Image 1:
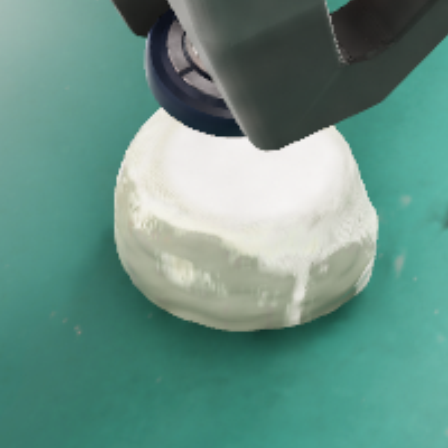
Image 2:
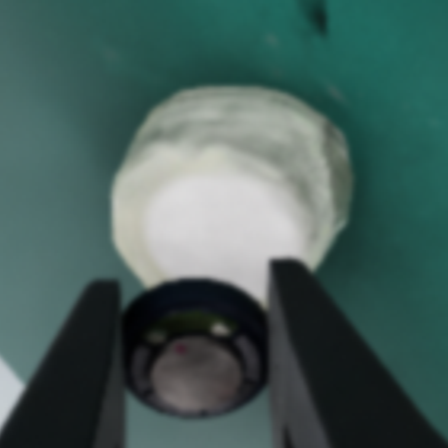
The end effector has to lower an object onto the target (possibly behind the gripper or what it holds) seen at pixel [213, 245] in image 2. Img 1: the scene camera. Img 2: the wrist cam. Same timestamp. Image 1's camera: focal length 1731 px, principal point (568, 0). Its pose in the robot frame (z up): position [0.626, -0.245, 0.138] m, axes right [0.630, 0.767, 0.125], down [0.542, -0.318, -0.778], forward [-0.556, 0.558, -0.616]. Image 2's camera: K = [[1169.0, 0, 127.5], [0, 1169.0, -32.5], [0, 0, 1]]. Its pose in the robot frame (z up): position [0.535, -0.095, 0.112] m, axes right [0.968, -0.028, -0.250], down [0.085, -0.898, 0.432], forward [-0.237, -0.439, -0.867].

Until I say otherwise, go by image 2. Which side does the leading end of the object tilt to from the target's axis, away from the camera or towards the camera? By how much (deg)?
away, 3.1°
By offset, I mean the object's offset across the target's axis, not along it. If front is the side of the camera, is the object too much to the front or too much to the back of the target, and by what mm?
Too much to the back, 2 mm.
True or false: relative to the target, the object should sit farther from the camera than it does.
False
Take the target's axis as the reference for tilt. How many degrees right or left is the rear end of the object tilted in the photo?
13.2° right.
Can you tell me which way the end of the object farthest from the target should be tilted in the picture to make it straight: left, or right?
Left
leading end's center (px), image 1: (229, 70)
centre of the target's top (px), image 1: (241, 154)
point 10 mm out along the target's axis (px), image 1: (242, 80)
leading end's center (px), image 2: (194, 339)
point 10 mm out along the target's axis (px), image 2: (195, 308)
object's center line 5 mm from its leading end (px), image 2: (196, 377)
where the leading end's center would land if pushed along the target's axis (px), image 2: (217, 259)
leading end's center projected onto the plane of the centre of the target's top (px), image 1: (228, 163)
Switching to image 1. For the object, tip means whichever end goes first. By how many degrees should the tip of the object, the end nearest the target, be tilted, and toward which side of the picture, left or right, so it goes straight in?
7.1° to the right
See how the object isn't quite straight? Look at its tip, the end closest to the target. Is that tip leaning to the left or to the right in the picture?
Left
